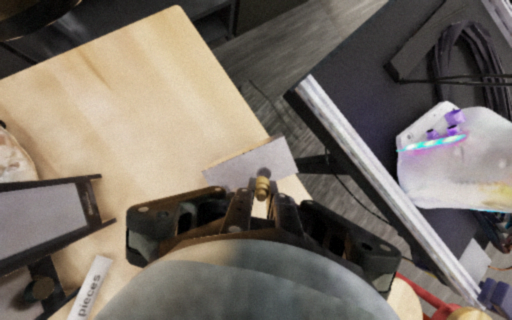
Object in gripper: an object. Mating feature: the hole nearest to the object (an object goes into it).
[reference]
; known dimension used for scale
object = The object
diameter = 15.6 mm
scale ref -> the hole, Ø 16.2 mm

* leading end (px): (261, 183)
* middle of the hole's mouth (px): (263, 174)
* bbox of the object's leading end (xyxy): [253, 175, 269, 189]
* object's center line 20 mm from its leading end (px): (261, 194)
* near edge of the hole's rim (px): (263, 167)
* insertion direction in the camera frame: [0.02, -0.32, 0.95]
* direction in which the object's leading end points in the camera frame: [0.04, -0.40, 0.92]
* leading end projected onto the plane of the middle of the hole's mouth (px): (261, 174)

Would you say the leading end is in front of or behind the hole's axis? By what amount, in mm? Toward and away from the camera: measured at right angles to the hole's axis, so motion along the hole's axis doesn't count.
behind, 0.4 mm

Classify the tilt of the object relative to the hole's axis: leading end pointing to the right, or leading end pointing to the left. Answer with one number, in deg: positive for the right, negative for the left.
1

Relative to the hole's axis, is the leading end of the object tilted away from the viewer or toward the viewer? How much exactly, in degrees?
toward, 5°
